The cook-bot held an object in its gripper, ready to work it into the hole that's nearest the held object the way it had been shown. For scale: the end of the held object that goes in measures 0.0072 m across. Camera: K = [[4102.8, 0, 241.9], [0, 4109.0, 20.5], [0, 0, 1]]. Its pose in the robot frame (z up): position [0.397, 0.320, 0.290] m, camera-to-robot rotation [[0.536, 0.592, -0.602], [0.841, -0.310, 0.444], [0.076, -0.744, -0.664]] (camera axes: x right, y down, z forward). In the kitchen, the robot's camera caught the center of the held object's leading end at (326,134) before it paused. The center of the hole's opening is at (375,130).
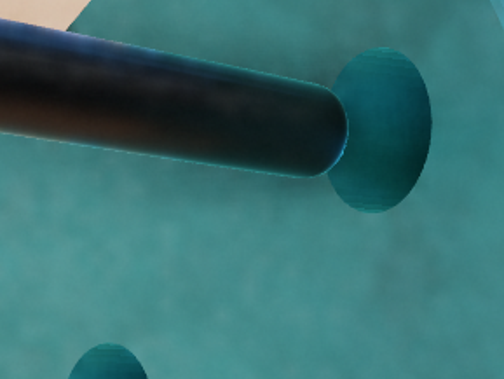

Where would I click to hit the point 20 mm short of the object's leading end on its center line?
(102,94)

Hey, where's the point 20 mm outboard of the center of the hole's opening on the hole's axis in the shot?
(144,106)

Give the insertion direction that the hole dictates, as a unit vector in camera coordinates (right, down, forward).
[0.77, 0.09, 0.63]

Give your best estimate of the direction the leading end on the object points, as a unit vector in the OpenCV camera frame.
[0.74, 0.15, 0.65]

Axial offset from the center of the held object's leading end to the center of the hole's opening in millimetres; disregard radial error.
2.0 mm

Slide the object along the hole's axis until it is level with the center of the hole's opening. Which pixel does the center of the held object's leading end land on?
(348,136)

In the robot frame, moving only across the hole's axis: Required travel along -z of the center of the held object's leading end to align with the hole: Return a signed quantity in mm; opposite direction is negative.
-1.9

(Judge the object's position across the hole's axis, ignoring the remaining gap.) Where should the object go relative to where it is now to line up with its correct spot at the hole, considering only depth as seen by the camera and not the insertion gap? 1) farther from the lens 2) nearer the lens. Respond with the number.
2

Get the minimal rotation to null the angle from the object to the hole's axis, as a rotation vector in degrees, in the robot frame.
[4, 0, 0]

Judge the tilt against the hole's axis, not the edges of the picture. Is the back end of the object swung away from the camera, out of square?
No

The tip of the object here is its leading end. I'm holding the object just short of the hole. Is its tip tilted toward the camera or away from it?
Away from the camera.

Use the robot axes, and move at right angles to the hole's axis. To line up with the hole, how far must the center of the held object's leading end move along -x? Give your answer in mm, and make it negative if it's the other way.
-1.9

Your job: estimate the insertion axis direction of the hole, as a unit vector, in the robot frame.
[0.09, 0.90, -0.43]

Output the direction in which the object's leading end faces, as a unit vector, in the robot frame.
[0.09, 0.87, -0.49]

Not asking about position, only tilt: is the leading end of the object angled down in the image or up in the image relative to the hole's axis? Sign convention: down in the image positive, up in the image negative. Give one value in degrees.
3

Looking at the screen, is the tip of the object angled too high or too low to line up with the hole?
Too low
